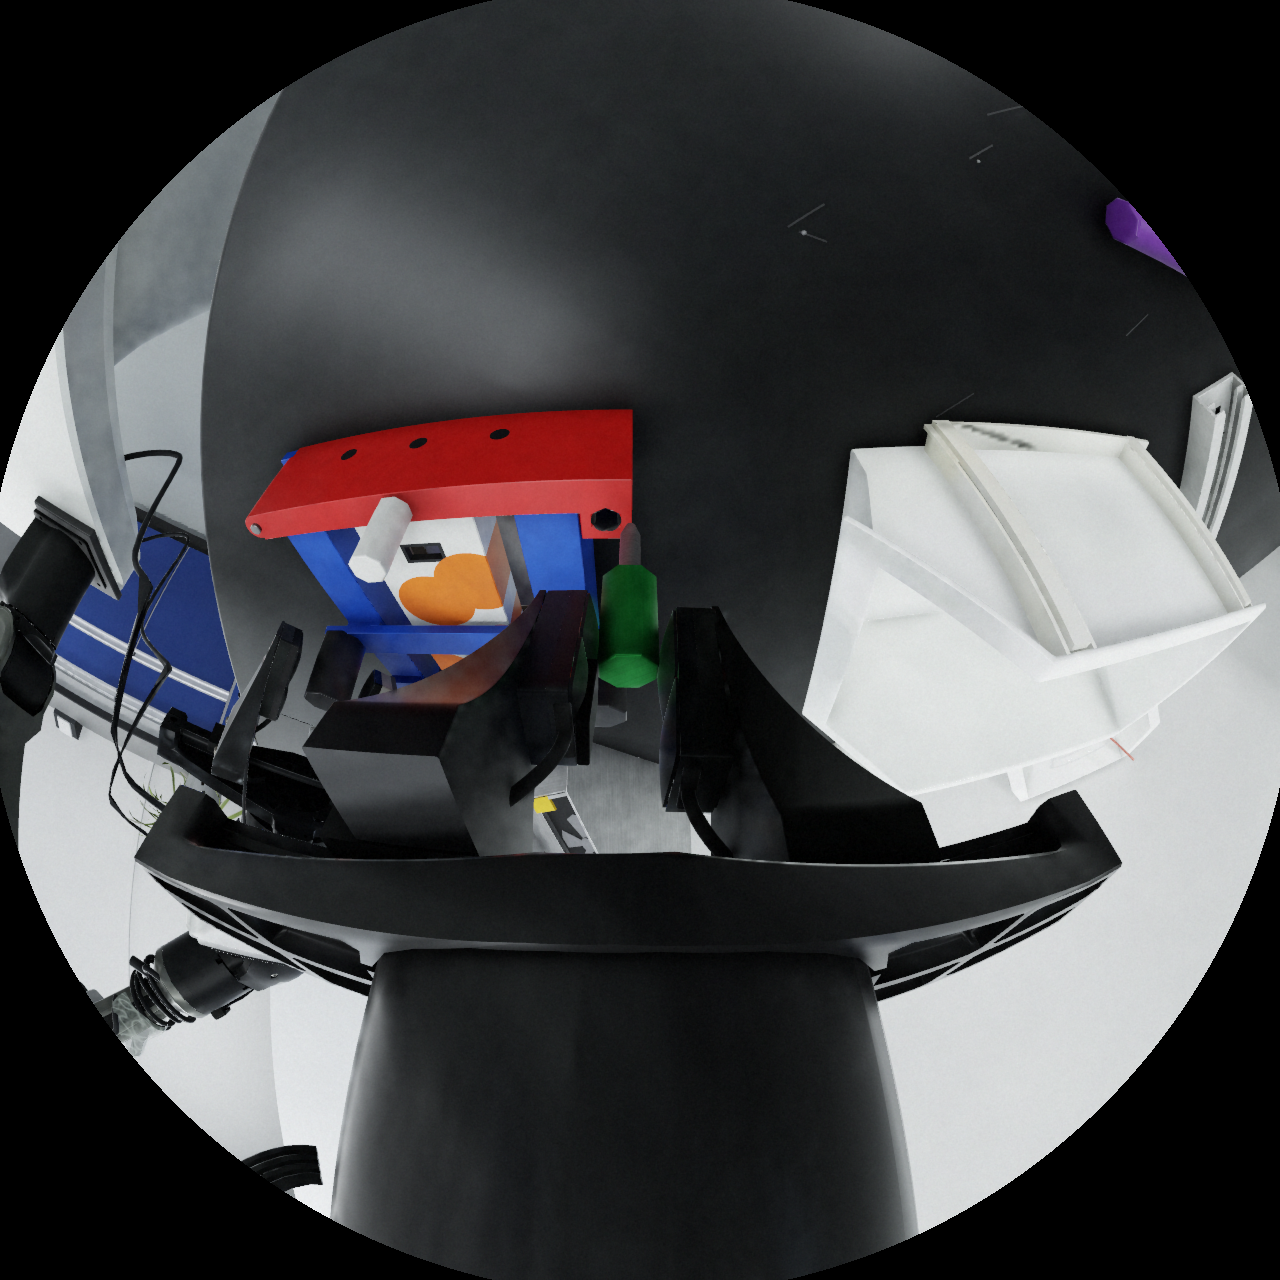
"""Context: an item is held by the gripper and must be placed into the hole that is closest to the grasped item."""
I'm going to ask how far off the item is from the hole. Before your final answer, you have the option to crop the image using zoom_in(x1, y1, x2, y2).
zoom_in(580, 510, 700, 630)
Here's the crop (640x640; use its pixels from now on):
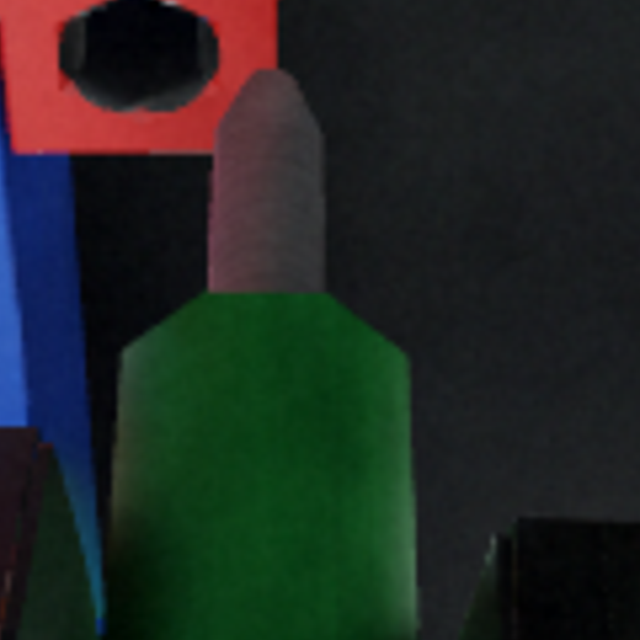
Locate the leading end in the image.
(269, 85)
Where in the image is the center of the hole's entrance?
(138, 57)
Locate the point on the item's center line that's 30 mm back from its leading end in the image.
(262, 471)
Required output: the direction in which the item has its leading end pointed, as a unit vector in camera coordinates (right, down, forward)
[0.00, -0.80, 0.60]
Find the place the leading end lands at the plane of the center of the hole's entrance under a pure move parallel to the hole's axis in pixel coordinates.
(269, 54)
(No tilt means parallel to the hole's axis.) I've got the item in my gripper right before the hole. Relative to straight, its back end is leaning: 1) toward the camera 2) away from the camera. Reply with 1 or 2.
1
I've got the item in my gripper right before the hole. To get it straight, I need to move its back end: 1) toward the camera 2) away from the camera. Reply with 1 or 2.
2
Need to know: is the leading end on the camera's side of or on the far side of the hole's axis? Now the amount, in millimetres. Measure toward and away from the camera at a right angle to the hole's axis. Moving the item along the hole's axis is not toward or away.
Camera's side, 1 mm
